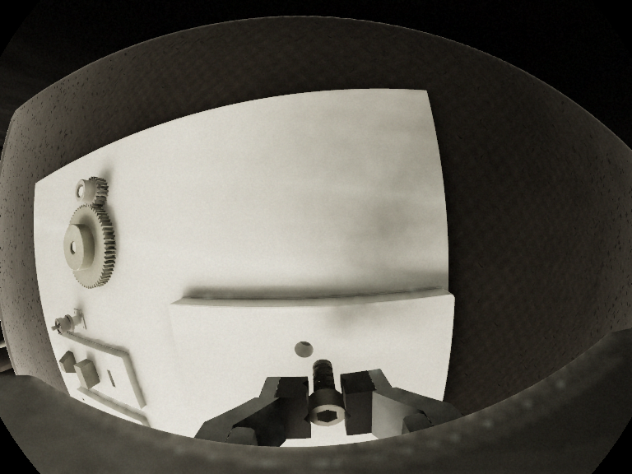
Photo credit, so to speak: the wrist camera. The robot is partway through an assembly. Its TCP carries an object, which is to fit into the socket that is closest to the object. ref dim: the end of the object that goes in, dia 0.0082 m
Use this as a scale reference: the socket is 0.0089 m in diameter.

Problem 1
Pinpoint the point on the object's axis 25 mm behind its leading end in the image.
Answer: (326, 409)

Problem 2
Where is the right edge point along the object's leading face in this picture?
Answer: (331, 366)

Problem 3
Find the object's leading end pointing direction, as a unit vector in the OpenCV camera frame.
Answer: [-0.04, -0.18, 0.98]

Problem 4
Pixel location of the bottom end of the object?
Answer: (322, 365)

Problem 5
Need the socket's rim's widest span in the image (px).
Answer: 19 px

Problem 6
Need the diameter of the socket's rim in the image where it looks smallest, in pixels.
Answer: 16 px

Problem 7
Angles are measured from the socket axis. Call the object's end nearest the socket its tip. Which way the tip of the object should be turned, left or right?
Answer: It should be turned to the right.

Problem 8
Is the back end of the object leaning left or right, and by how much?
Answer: Right, 8°

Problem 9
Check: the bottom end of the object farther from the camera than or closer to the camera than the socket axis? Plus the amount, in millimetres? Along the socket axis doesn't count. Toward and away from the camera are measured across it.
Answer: closer, 2 mm

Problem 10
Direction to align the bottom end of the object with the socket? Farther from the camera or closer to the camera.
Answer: farther

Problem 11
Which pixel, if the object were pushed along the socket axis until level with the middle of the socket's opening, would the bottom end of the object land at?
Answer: (324, 349)

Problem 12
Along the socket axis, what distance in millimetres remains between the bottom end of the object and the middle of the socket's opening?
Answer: 16 mm

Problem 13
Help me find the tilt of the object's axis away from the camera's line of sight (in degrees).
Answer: 40 degrees

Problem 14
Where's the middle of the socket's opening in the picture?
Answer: (303, 349)

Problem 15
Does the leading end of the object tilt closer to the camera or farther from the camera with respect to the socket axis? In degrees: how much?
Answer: closer, 8 degrees

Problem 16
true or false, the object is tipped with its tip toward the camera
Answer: true

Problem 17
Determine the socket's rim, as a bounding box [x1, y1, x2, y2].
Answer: [294, 341, 313, 357]
